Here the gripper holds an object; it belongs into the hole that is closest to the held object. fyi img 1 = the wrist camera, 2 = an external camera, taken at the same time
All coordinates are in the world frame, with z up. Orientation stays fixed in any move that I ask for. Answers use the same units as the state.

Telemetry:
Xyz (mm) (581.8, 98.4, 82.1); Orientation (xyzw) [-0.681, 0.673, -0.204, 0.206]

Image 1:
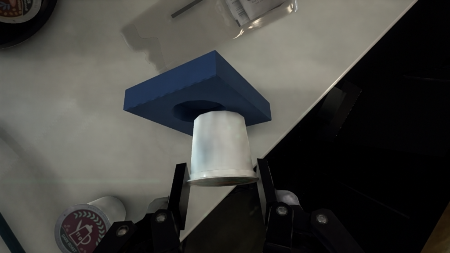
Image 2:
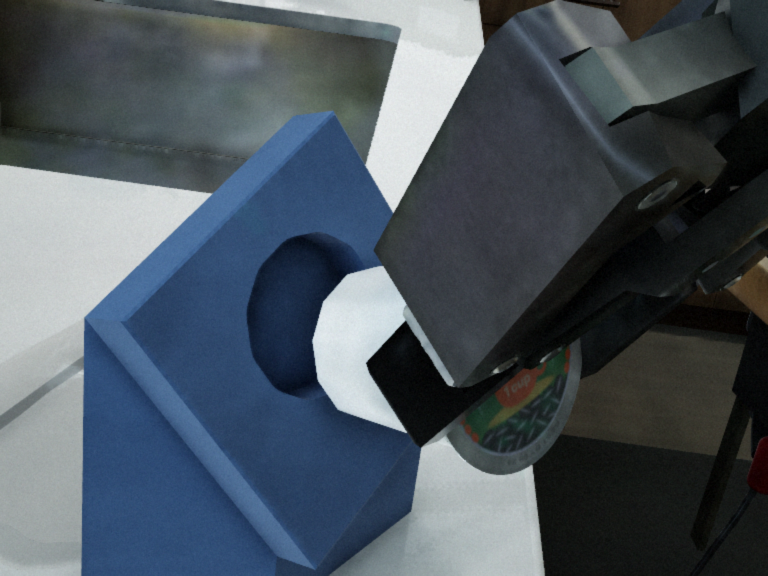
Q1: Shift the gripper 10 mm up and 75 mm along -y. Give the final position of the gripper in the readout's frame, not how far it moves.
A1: (581.8, 23.4, 92.1)
